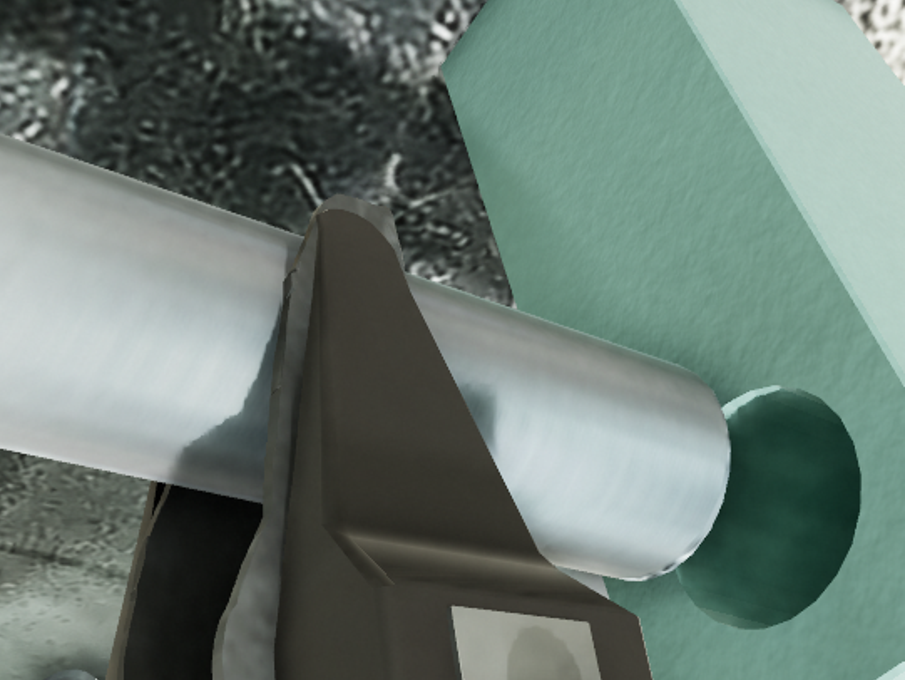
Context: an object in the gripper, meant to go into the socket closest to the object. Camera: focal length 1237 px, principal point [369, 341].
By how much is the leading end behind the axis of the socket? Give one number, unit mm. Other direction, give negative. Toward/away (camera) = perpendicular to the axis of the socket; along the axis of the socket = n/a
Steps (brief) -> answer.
Leading end at [643, 469], socket at [756, 504]
Gap along the axis ≈ 3.6 mm
Pushed straight in, it lands at [671, 478]
Its miss has a component of 89.5 px away from the viewer
Scale that way ≈ 7.75 px/mm
Offset = 89.5 / 7.75 = 11.5 mm
Answer: 11.5
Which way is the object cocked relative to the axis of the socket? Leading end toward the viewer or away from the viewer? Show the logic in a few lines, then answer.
If it were straight, the object would be seen about 49° from end-on
It's seen about 46° from end-on
Its rear end leans 49 - 46 = 3° toward the viewer, so its leading end points away from the viewer
Answer: Away
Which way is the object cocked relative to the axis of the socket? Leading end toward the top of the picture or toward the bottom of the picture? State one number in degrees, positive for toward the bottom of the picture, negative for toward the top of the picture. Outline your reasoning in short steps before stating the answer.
Leading end at [643, 469]
50 mm back along its center line: [170, 339]
If it were straight, that would be at [164, 317]
The difference has a component of 19.5 px toward the bottom of the picture
At about 13.07 px/mm, that's 19.5 / 13.07 = 1.5 mm
Its rear end leans asin(1.5 / 50) = 2° that way, so its leading end points toward the top of the picture
Answer: -2
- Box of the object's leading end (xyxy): [568, 362, 730, 580]
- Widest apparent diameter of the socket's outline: 249 px
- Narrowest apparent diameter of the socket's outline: 187 px
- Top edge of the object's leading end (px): [674, 363]
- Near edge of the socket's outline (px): [854, 536]
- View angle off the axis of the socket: 44°
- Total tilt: 4°
